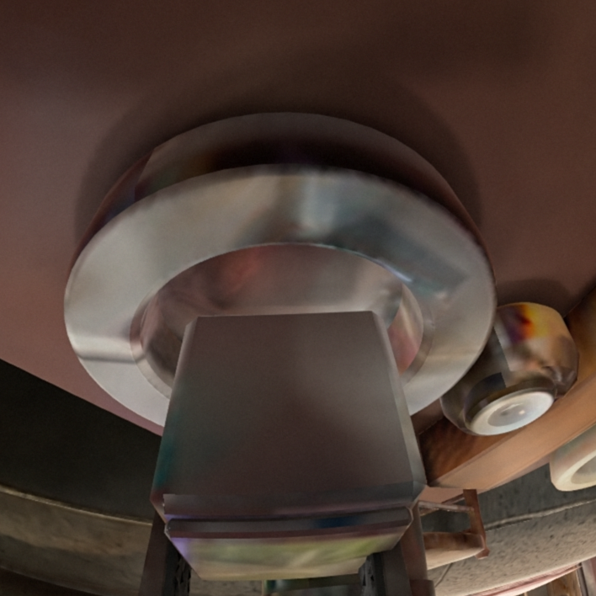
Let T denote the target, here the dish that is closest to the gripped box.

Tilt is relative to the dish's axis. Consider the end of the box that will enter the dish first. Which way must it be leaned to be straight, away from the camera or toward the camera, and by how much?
Toward the camera, 2°

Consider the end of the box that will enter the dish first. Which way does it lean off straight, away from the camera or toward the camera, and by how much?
Away from the camera, 2°

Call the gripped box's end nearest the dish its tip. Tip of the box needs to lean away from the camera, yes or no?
No

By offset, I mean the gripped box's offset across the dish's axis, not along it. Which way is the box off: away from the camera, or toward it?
toward

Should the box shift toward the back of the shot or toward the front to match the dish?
Toward the back
